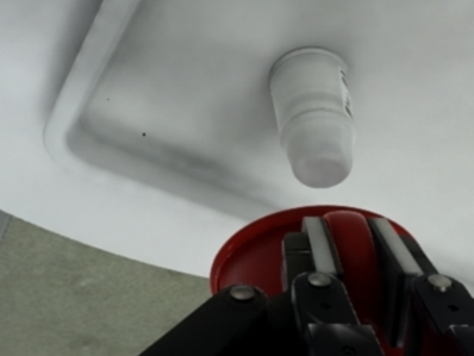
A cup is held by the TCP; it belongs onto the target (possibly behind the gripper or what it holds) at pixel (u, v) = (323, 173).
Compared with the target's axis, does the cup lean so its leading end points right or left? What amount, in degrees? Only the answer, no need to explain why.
left, 1°

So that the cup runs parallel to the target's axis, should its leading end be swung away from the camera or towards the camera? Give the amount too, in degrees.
towards, 7°

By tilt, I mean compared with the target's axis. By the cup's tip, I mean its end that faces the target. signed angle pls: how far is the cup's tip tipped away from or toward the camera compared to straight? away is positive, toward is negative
+7°

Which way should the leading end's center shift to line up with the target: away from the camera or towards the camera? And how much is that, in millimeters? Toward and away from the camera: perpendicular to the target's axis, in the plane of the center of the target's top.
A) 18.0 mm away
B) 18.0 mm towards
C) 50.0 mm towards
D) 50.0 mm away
B

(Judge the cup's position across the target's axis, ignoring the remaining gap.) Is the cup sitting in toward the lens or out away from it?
out

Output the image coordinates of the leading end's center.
(316, 277)

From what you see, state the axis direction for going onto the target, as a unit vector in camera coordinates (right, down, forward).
[0.00, -0.69, 0.72]

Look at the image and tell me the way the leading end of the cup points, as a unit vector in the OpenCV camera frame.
[0.01, -0.60, 0.80]

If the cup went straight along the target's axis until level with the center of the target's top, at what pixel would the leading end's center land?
(307, 200)
